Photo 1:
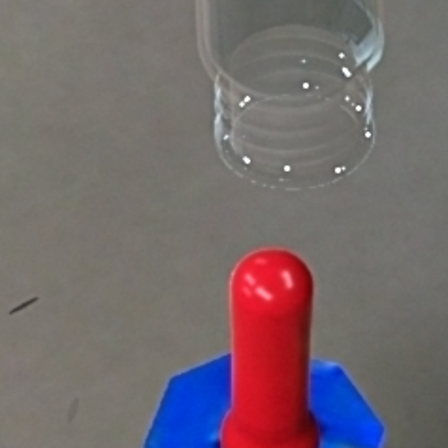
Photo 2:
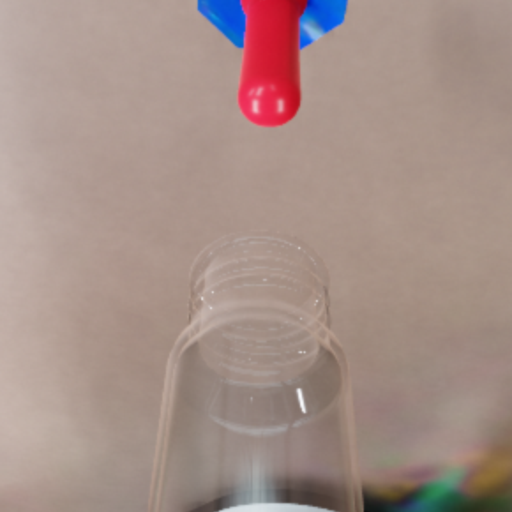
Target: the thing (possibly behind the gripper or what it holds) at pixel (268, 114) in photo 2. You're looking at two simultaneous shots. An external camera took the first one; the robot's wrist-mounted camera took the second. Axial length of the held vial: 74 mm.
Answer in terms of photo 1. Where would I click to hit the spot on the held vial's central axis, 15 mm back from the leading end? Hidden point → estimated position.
[291, 60]
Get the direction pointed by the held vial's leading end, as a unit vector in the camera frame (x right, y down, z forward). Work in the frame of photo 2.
[0.04, -0.56, 0.83]
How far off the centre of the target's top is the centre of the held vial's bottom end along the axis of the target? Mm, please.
34 mm
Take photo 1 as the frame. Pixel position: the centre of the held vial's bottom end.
[294, 139]
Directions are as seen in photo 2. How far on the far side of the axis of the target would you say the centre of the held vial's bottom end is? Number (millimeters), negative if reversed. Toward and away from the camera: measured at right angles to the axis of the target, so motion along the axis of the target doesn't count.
6
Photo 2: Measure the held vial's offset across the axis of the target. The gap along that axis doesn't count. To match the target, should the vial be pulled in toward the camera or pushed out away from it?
Pulled in
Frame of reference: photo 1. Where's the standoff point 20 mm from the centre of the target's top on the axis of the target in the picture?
[273, 177]
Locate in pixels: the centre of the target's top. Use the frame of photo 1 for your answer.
[272, 265]
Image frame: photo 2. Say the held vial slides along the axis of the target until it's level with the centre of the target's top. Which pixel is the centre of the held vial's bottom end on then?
[266, 137]
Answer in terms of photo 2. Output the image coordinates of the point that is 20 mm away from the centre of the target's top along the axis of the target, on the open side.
[264, 189]
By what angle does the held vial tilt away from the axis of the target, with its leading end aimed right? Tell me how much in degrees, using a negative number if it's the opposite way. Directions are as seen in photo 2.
-1
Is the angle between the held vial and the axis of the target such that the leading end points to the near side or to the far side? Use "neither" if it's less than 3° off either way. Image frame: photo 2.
far side
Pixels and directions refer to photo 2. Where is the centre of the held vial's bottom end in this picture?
[259, 278]
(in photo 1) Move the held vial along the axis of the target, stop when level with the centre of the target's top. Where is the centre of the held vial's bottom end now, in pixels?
[292, 292]
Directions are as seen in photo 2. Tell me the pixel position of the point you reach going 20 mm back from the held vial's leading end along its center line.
[257, 381]
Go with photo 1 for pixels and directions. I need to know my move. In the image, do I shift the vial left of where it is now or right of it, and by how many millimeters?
Left of it, 3 mm
